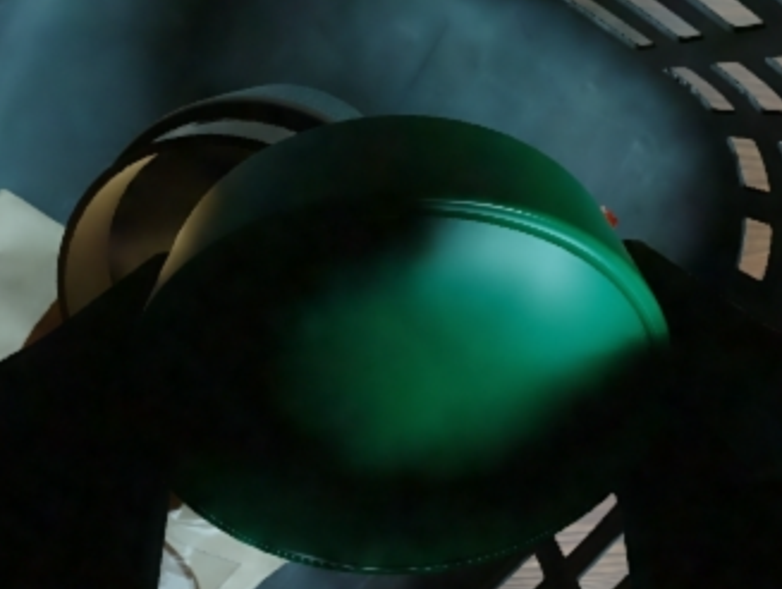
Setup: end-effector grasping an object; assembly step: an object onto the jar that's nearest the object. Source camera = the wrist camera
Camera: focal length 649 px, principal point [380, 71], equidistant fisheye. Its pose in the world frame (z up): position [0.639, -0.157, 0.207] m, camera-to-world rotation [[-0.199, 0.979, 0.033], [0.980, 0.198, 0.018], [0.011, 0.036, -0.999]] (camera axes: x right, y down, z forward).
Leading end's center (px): [396, 336]
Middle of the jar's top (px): [221, 314]
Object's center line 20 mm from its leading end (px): [402, 438]
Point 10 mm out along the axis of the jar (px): [206, 340]
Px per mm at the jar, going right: 6.2
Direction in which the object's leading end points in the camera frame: [-0.01, -0.27, 0.96]
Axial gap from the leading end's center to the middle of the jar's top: 10.4 mm
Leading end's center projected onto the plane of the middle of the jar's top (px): [394, 308]
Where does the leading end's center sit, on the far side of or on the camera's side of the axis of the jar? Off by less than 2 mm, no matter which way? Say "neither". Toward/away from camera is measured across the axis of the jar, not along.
Camera's side
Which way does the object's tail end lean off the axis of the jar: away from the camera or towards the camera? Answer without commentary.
Away
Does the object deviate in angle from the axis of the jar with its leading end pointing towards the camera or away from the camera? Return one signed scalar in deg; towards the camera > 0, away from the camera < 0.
+13.1
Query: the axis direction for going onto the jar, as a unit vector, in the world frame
[0.00, 0.00, -1.00]
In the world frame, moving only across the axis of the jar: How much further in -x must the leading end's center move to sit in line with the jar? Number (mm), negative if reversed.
-7.3
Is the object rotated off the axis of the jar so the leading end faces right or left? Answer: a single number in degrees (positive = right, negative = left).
-3.5
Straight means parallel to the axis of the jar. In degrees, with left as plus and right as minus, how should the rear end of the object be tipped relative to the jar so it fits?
+3.5°
